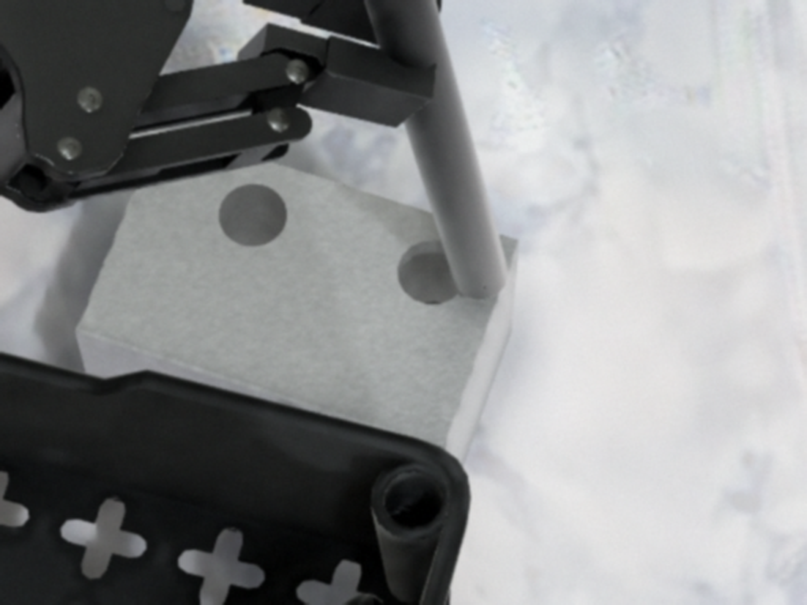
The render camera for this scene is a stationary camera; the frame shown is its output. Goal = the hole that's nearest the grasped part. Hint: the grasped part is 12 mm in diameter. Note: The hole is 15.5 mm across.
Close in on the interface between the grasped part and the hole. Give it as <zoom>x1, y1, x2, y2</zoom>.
<zoom>320, 140, 620, 440</zoom>
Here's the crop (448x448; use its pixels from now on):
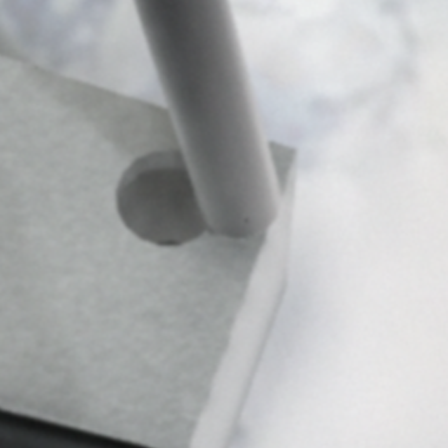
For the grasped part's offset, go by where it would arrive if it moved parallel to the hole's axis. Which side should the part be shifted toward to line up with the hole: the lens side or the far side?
the far side
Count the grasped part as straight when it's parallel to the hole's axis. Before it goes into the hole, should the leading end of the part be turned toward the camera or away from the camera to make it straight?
toward
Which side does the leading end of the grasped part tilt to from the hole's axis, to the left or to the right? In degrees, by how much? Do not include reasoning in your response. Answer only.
Right, 7°
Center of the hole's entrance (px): (168, 197)
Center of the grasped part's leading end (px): (241, 202)
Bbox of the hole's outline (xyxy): [116, 150, 219, 245]
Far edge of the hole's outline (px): (170, 149)
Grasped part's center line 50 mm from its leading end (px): (205, 81)
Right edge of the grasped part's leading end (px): (282, 202)
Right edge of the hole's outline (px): (220, 199)
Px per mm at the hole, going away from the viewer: 6.1
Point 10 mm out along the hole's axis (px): (168, 171)
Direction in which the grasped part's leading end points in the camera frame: [0.12, 0.33, 0.94]
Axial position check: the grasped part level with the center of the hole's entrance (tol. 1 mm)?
No
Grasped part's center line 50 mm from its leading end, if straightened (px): (249, 63)
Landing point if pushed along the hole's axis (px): (240, 213)
